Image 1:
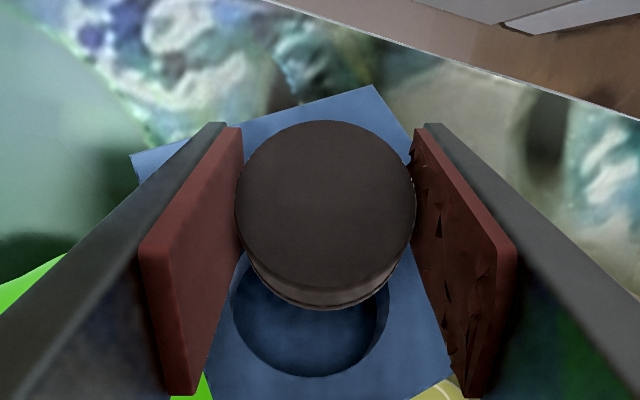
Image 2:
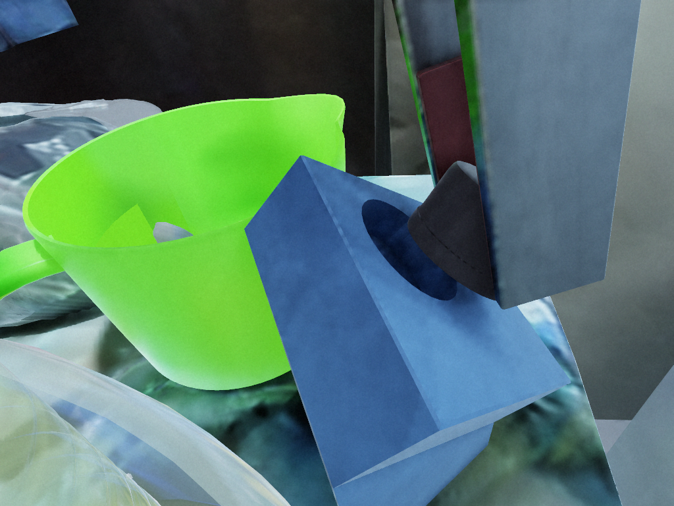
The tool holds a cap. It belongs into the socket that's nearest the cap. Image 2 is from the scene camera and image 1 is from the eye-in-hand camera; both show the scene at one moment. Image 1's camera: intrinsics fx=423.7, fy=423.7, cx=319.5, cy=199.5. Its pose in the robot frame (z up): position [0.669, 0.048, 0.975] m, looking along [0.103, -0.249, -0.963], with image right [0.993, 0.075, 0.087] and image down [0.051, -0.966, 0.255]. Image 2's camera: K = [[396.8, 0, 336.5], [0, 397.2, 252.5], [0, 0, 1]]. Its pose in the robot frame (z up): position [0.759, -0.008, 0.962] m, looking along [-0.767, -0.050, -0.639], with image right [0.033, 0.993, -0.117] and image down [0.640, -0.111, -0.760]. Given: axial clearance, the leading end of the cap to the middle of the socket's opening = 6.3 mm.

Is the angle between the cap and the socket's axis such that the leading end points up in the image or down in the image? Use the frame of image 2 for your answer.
down

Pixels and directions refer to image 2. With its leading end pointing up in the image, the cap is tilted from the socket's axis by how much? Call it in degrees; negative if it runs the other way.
-10
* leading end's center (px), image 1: (324, 231)

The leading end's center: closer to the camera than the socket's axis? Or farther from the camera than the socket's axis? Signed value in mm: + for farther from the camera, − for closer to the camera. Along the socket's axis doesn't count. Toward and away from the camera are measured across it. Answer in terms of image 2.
+5.3

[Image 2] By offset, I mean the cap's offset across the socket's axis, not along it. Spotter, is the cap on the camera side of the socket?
No
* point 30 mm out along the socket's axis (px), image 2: (502, 164)
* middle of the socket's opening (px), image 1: (311, 291)
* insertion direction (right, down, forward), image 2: [-0.61, 0.62, 0.49]
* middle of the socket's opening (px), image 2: (411, 246)
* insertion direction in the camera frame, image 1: [-0.11, 0.49, 0.86]
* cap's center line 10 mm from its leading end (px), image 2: (484, 227)
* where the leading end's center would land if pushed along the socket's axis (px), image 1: (320, 243)
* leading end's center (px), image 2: (459, 256)
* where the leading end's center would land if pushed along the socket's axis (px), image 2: (441, 270)
